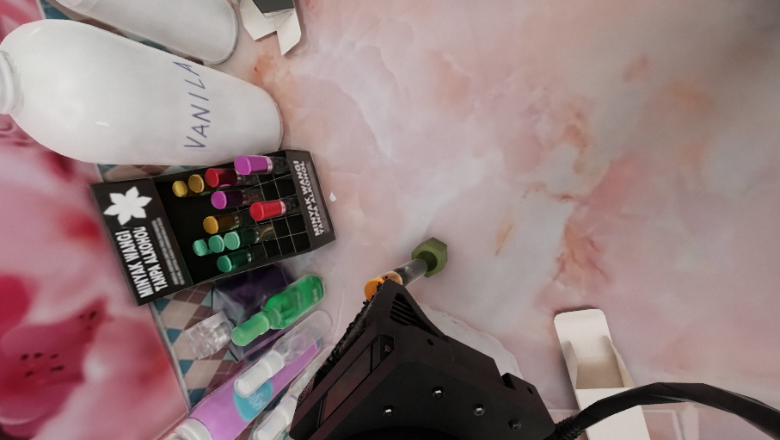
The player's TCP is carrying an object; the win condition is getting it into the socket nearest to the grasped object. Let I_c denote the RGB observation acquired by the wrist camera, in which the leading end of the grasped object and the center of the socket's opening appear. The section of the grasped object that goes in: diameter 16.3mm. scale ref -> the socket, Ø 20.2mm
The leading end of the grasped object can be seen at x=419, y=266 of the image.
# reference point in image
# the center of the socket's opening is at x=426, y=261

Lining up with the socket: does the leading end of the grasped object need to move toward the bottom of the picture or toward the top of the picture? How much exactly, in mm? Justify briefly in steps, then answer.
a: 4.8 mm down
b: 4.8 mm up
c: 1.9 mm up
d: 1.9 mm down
Leading end at x=419, y=266, socket at x=426, y=261
Gap along the axis ≈ 4.0 mm
Pushed straight in, it lands at x=420, y=265
Its miss has a component of 4.9 px toward the bottom of the picture
Scale that way ≈ 1.03 px/mm
Offset = 4.9 / 1.03 = 4.8 mm
So: b

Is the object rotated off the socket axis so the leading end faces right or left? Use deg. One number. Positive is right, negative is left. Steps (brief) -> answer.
Leading end at x=419, y=266
50 mm back along its center line: x=397, y=279
If it were straight, that would be at x=402, y=287
The difference has a component of 5.3 px left
At about 1.26 px/mm, that's 5.3 / 1.26 = 4.2 mm
Its tail end leans asin(4.2 / 50) = 5° that way, so its leading end points right
So: 5

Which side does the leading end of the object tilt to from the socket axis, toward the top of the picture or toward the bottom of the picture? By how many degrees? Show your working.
Leading end at x=419, y=266
50 mm back along its center line: x=397, y=279
If it were straight, that would be at x=402, y=287
The difference has a component of 7.5 px toward the top of the picture
At about 1.24 px/mm, that's 7.5 / 1.24 = 6.0 mm
Its tail end leans asin(6.0 / 50) = 7° that way, so its leading end points toward the bottom of the picture
So: 7° down
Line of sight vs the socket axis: 22°
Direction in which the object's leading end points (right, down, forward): [0.41, -0.06, 0.91]
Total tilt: 8°
